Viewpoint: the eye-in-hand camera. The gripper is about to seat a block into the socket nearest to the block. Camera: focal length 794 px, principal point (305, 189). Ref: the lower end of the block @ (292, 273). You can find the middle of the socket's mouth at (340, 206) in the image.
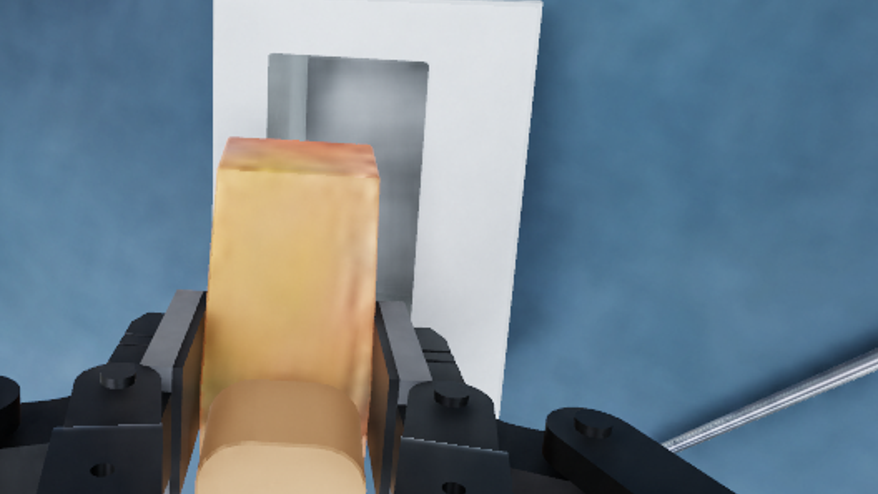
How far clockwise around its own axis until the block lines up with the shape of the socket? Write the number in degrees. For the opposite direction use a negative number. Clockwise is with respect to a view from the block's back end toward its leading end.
-2

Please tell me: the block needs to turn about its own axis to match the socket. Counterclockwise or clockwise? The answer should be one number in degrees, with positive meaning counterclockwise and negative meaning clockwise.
2

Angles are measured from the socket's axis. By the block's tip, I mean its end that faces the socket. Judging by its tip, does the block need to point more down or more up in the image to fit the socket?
down

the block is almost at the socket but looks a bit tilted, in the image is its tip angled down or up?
its tip is angled up.

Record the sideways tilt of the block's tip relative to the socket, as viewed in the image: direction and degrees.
Left, 15°

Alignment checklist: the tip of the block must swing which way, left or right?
right

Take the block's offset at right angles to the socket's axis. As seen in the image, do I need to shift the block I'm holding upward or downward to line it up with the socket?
upward

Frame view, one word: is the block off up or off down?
down

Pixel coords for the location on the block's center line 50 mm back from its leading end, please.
(285, 410)

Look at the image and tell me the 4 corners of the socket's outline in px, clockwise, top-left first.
(268, 52), (429, 61), (408, 353), (262, 331)

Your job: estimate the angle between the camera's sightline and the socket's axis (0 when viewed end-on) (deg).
20°

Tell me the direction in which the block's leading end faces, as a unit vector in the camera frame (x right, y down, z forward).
[0.01, -0.35, 0.94]

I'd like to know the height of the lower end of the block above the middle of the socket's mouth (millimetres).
8.7 mm

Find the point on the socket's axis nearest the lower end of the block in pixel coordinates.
(330, 216)

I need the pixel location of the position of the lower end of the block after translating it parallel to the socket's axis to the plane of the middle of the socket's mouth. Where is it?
(302, 260)

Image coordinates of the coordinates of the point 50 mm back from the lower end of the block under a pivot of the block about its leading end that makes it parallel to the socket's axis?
(206, 375)
